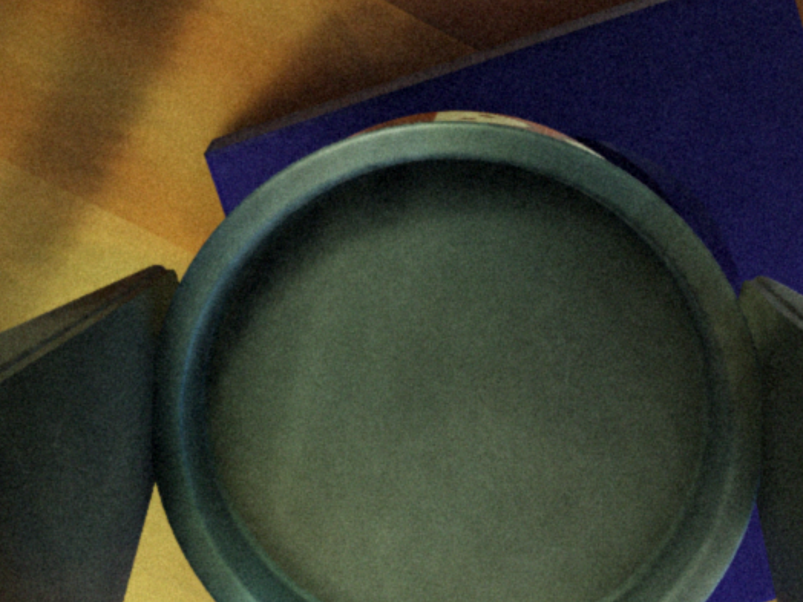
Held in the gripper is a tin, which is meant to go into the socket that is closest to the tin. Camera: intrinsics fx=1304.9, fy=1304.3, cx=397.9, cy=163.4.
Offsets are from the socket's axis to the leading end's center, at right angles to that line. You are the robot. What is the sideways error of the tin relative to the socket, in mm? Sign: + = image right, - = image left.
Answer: -21.5 mm
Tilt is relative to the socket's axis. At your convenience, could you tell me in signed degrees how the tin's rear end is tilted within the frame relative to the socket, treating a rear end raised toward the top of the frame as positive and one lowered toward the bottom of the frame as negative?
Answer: -3°
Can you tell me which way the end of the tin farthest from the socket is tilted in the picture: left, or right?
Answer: Left
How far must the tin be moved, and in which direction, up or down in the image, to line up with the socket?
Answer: 5.9 mm down
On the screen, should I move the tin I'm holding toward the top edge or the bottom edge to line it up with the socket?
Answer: bottom
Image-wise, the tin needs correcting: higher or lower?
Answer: Lower
